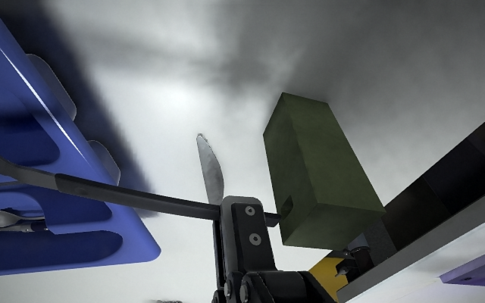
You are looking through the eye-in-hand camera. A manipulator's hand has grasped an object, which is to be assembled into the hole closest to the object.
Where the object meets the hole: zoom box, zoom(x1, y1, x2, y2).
zoom(230, 170, 330, 270)
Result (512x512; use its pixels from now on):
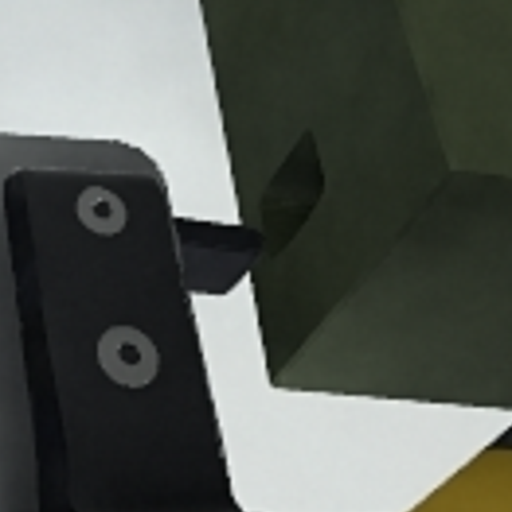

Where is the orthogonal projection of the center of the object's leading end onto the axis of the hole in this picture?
[270, 193]

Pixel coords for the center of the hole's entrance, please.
[290, 196]

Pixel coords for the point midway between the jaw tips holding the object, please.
[28, 205]

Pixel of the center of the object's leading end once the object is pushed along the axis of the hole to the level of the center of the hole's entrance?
[269, 267]

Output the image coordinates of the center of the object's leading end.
[249, 265]

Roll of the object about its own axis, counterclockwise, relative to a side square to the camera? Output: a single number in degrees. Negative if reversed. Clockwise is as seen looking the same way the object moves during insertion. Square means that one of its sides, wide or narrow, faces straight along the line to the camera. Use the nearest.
34

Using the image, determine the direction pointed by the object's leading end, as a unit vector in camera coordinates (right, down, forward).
[0.95, 0.23, 0.21]

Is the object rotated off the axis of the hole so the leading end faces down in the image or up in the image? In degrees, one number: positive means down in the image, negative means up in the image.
4

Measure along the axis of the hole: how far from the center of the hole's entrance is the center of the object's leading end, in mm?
2 mm

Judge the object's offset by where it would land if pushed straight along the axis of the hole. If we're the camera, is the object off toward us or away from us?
away from us

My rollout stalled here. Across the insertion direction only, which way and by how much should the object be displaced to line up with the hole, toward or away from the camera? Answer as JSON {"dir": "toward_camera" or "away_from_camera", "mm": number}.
{"dir": "toward_camera", "mm": 4}

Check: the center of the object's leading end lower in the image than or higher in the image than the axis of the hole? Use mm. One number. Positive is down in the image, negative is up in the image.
8

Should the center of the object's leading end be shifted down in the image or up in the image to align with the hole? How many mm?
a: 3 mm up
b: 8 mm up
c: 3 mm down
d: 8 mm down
b

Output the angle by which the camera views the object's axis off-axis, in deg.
67 deg

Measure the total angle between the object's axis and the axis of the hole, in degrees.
4 deg
